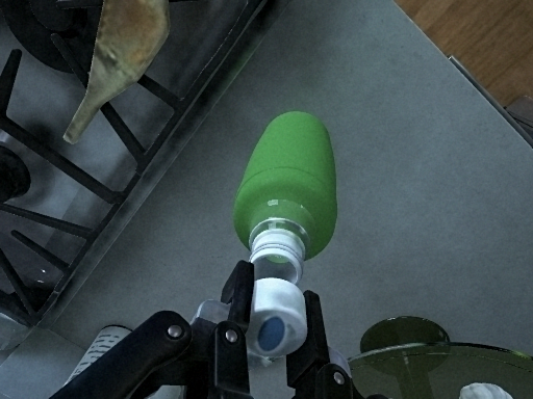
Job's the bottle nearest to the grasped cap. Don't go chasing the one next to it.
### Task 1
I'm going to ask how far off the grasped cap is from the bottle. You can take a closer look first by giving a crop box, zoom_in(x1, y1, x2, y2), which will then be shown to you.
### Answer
zoom_in(200, 250, 320, 370)
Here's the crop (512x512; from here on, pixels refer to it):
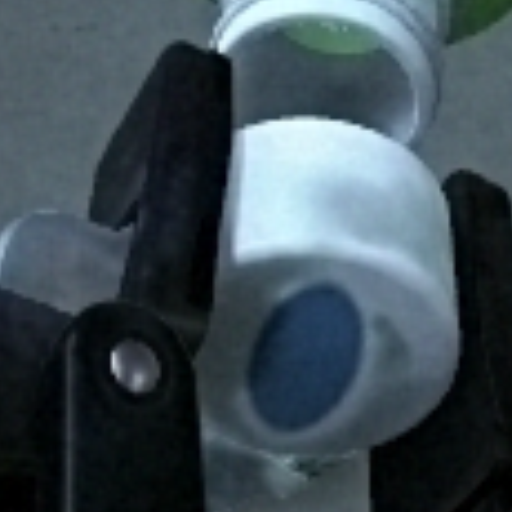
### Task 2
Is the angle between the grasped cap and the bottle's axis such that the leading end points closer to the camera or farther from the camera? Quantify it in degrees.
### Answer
farther, 1 degree
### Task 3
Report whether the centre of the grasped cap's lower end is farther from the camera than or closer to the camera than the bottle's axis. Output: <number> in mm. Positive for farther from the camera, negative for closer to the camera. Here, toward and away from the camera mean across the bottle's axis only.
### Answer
2.4
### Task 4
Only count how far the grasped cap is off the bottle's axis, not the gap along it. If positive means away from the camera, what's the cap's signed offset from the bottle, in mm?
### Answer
+2.4 mm
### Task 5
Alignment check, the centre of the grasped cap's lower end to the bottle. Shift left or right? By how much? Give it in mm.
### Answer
left, 0.6 mm
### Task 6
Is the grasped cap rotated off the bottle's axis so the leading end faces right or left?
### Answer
left
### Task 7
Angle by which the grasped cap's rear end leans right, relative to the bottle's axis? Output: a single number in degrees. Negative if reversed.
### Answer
6
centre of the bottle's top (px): (319, 104)
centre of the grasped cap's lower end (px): (306, 227)
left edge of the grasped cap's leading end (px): (163, 214)
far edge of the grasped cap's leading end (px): (291, 327)
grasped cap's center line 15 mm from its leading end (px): (305, 343)
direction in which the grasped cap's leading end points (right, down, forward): [0.02, -0.47, 0.88]
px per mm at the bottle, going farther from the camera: 6.8
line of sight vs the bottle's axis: 41 degrees
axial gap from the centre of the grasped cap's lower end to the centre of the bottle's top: 16.7 mm
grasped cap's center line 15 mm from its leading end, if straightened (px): (289, 342)
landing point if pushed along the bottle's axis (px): (322, 120)
